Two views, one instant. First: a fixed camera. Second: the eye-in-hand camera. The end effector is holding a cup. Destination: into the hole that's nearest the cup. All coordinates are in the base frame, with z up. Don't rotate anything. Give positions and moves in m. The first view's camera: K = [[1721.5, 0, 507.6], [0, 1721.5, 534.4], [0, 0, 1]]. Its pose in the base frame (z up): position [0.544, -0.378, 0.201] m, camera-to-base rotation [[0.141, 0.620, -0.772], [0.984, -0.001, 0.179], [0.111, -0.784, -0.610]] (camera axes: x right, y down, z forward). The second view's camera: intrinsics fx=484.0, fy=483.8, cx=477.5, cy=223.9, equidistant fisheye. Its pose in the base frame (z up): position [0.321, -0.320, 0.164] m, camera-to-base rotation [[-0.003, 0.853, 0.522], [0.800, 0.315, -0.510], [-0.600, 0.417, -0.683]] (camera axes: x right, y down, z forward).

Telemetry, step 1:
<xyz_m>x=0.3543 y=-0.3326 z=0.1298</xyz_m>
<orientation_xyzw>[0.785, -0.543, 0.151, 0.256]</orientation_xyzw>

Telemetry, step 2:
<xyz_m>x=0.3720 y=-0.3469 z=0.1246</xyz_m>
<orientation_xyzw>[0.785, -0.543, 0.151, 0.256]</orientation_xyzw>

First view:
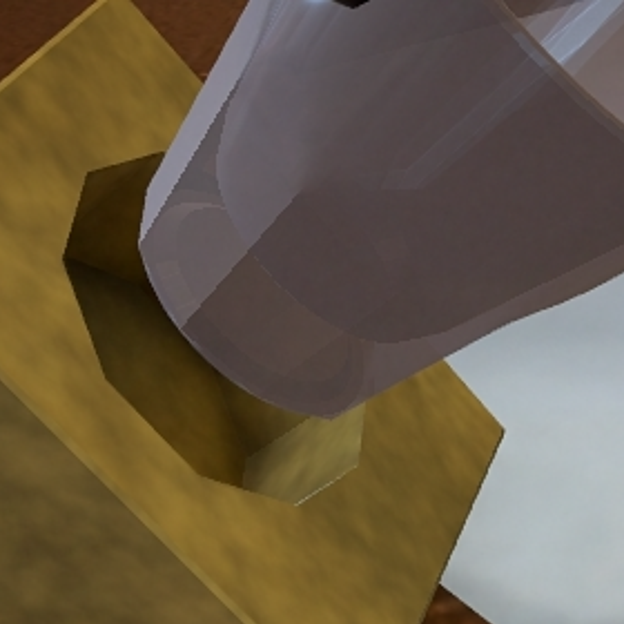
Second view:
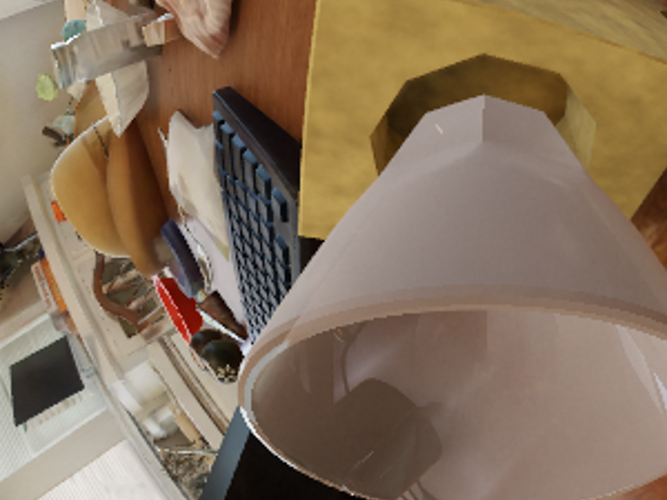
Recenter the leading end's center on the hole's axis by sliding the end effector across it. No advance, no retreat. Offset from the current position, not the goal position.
x=0.0002 y=0.0001 z=-0.0002

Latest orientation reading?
[0.785, -0.543, 0.151, 0.256]

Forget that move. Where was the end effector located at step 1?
x=0.3543 y=-0.3326 z=0.1298

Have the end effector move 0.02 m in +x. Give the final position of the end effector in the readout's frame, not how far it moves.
x=0.3920 y=-0.3469 z=0.1246
